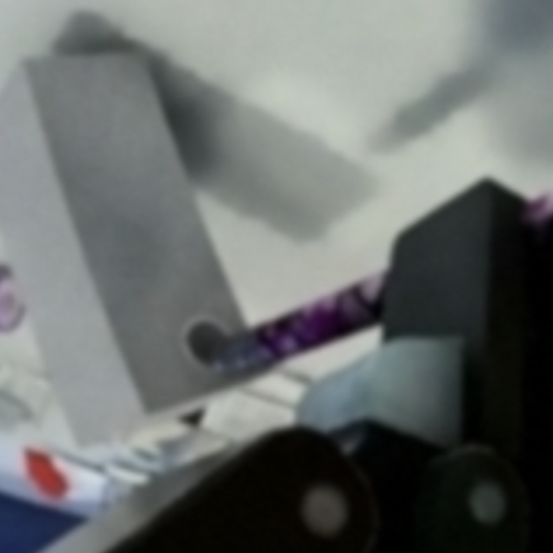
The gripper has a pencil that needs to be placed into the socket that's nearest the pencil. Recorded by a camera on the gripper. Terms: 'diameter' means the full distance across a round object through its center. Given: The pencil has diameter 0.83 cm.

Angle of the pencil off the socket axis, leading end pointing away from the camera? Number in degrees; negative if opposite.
3
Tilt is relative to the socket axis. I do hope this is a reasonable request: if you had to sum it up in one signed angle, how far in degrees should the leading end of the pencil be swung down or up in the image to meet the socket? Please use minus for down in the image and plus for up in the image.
-4°
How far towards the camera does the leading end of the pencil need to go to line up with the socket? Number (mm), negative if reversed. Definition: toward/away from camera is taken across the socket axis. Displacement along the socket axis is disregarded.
-1.9
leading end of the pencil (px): (228, 359)
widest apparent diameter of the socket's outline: 49 px
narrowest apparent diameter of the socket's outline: 40 px
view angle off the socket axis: 31°
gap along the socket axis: 6.6 mm
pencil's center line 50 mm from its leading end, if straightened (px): (370, 278)
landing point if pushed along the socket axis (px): (214, 367)
